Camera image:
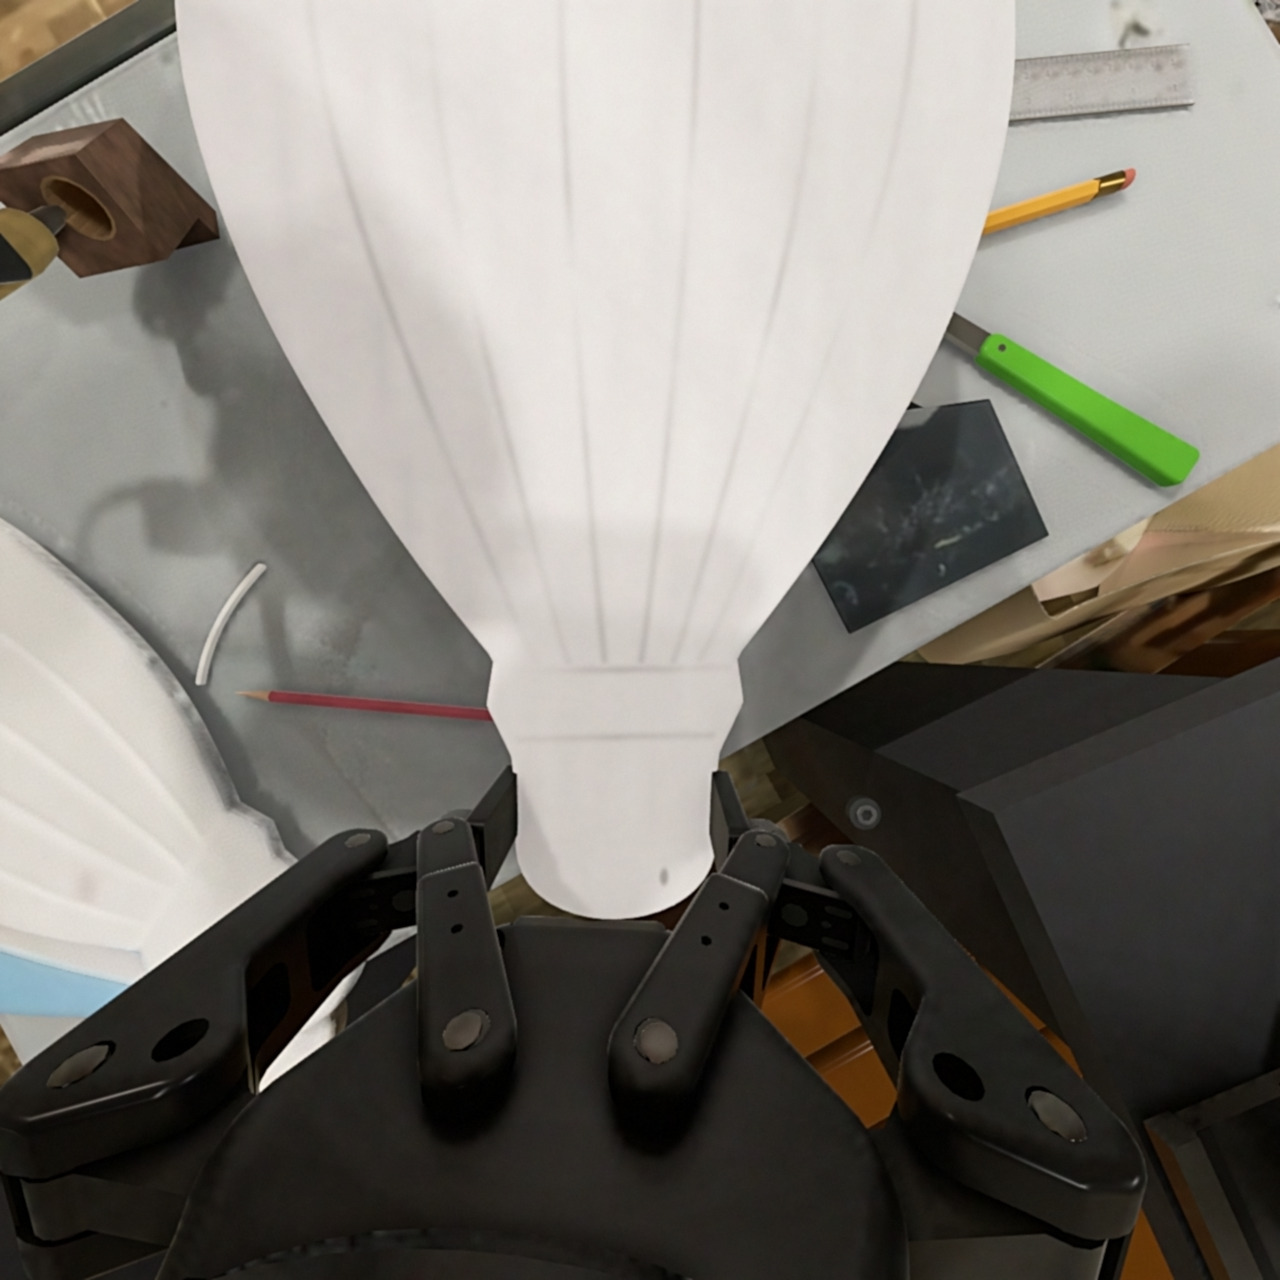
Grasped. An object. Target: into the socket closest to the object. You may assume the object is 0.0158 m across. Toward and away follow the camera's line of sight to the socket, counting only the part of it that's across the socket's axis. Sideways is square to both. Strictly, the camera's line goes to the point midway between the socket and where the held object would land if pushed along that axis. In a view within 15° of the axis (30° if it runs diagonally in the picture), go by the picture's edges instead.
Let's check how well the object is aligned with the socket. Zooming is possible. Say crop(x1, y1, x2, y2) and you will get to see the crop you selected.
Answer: crop(0, 110, 180, 290)
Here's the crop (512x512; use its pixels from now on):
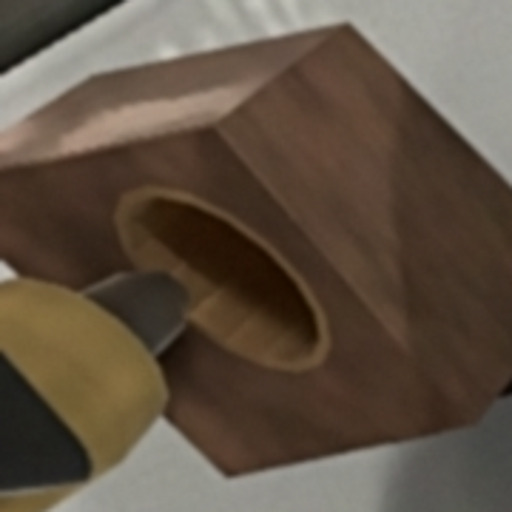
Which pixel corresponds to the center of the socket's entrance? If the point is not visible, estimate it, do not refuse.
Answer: (226, 283)
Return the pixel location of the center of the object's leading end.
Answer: (172, 286)
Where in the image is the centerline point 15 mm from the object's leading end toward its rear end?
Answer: (107, 332)
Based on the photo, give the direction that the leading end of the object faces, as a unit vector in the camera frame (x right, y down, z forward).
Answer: [-0.07, -0.88, 0.47]
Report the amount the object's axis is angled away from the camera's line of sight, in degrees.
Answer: 42
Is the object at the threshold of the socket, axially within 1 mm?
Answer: No
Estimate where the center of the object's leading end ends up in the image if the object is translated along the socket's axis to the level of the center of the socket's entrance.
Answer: (189, 272)
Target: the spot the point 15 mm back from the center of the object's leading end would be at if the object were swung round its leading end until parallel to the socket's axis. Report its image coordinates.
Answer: (123, 329)
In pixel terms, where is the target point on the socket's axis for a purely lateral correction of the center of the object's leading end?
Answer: (210, 297)
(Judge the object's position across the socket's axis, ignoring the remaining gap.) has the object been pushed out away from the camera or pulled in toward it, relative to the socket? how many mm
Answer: pushed out away from the camera, 2.6 mm
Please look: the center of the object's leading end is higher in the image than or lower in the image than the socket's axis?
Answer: Higher
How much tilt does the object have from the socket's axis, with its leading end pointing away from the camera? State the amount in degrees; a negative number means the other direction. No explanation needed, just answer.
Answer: -8
